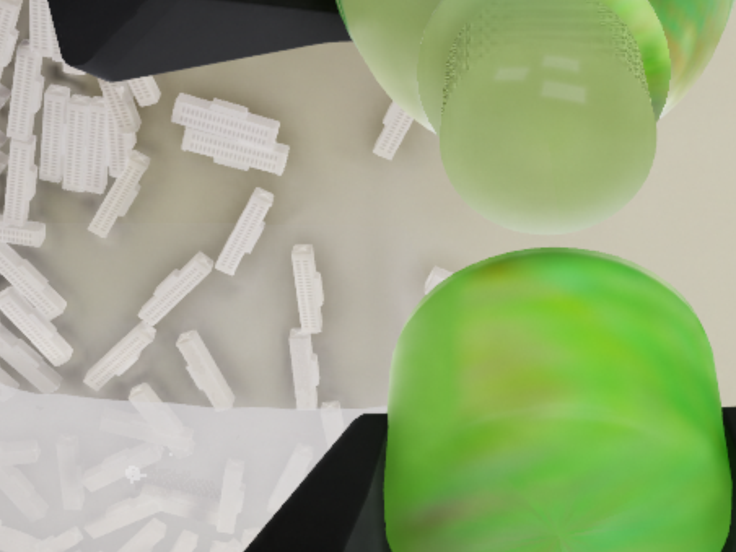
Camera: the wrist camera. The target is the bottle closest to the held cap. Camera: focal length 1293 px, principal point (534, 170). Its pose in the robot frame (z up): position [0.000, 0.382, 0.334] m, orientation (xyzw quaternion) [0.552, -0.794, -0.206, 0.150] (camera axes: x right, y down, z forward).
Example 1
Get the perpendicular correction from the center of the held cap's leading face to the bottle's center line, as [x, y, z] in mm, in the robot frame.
[7.5, -3.0, 0.0]
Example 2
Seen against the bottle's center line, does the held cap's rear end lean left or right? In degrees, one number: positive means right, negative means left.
0
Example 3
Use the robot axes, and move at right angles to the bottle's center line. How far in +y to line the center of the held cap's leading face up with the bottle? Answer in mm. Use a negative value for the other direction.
-3
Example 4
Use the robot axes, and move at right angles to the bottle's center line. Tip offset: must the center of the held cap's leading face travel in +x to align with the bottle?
Yes
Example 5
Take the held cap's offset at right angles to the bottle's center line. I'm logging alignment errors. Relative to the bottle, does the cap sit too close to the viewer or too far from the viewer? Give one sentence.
It sits too far from the viewer.
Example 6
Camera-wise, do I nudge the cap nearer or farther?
nearer
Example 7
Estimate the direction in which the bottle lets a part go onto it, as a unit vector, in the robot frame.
[0.00, 0.00, -1.00]
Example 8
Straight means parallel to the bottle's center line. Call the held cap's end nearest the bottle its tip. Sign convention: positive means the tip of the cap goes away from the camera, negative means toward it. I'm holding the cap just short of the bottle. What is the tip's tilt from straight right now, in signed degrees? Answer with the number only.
-7
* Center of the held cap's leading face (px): (551, 367)
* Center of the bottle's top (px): (548, 143)
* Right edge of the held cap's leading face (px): (711, 361)
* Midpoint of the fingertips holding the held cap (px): (554, 462)
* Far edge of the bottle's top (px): (551, 236)
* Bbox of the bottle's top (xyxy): [439, 42, 656, 235]
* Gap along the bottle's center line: 30 mm
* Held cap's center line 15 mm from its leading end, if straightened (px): (555, 479)
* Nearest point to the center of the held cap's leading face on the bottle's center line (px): (555, 297)
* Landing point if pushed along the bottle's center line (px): (546, 205)
